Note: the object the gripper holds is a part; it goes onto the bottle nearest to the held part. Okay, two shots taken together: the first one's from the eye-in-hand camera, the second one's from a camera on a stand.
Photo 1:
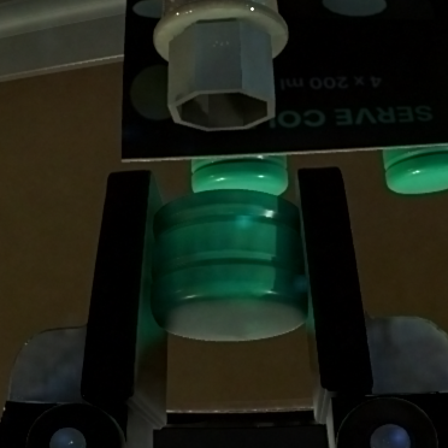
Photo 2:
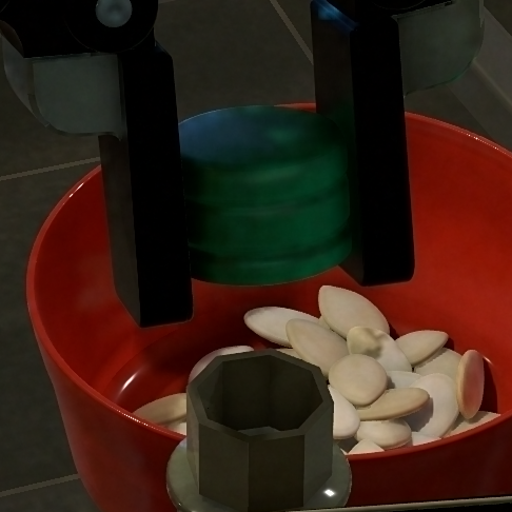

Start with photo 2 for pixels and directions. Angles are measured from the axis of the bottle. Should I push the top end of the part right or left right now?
Right
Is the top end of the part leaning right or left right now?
Left
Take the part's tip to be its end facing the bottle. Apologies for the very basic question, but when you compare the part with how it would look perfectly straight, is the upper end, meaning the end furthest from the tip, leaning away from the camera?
Yes
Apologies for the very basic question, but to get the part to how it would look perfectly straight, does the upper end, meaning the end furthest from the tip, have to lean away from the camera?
No
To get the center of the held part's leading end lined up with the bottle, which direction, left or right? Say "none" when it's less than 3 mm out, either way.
none
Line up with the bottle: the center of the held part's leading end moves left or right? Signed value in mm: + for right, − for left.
0
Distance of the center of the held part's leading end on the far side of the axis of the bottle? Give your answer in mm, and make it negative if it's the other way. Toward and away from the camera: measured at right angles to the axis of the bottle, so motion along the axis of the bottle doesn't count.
4
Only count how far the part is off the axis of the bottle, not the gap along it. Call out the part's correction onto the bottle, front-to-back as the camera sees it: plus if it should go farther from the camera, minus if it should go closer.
-4 mm
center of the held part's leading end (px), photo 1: (229, 225)
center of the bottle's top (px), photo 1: (222, 111)
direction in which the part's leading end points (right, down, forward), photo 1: [-0.04, -0.79, 0.62]
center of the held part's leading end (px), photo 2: (259, 251)
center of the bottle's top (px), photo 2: (259, 394)
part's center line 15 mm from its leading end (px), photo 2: (251, 148)
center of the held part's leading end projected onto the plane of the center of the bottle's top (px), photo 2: (257, 376)
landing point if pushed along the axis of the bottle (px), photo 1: (224, 103)
